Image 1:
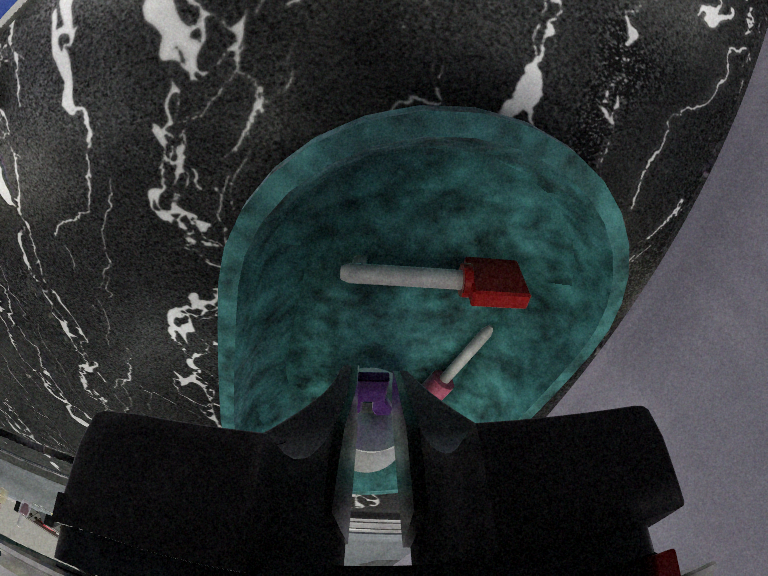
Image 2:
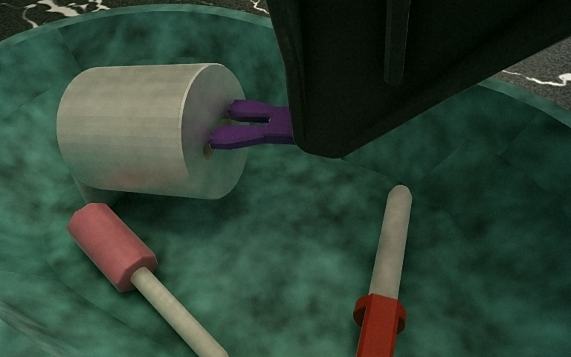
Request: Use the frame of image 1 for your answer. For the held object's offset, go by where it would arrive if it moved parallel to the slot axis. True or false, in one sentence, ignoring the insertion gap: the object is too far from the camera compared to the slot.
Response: False, it is not too far from the camera.
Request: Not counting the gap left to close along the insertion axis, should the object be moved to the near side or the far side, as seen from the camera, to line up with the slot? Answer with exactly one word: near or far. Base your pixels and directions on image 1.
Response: far
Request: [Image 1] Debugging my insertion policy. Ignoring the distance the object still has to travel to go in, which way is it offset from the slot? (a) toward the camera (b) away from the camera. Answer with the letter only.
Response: a
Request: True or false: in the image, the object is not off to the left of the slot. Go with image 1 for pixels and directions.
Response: False
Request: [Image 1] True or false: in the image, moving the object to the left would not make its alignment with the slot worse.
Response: False
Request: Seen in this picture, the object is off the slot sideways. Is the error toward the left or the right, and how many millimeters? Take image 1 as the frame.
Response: Toward the left, 2 mm
